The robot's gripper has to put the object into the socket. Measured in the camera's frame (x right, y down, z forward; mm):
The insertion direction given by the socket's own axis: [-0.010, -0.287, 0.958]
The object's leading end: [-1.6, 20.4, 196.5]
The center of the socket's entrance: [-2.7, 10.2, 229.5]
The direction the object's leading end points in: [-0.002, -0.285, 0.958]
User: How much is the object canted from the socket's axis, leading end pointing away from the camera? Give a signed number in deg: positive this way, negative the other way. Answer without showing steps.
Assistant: 0
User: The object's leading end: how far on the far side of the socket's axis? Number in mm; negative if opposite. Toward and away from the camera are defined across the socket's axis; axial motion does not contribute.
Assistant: 0.3
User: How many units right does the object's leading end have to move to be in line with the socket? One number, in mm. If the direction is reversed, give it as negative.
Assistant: -0.7
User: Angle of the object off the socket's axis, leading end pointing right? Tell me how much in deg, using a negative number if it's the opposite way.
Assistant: 0
